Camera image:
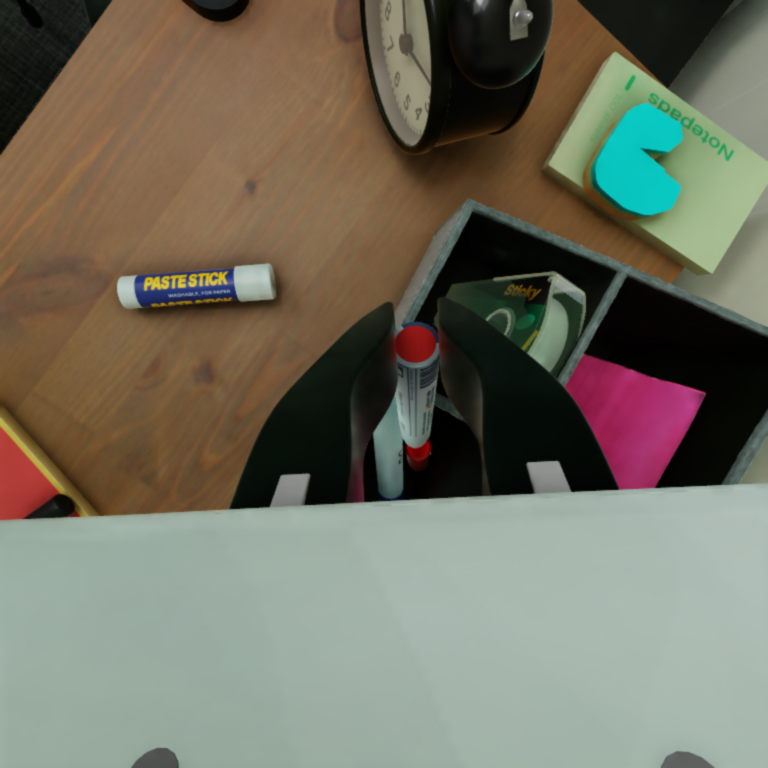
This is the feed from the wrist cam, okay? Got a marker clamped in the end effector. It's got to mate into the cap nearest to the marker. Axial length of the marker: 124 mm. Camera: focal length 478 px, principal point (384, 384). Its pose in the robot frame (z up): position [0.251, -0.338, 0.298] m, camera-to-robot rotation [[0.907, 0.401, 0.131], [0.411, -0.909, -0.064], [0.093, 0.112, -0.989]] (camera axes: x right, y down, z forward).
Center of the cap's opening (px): (418, 447)
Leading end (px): (415, 445)
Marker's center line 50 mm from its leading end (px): (415, 417)
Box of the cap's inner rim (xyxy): [407, 436, 429, 457]
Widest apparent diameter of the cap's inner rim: 22 px
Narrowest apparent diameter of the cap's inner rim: 21 px
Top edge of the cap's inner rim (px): (417, 436)
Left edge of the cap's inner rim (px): (407, 447)
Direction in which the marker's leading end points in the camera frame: [0.06, 0.38, 0.92]
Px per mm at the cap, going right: 1.8

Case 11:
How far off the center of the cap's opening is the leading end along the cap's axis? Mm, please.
Unclear from nearly end-on: about 0 to 21 mm. A look from the side would help.
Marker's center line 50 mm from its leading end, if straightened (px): (414, 418)
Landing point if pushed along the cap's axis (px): (415, 446)

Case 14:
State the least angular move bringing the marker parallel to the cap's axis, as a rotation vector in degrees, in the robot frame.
[0, 0, 0]

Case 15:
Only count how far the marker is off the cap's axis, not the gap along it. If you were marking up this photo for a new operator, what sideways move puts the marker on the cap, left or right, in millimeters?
Right, 1.5 mm

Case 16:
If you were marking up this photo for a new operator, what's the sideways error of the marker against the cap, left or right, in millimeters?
Left, 1.5 mm

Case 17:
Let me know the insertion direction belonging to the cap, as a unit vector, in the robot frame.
[0.33, -0.37, -0.87]

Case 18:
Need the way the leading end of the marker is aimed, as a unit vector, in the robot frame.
[0.33, -0.38, -0.86]
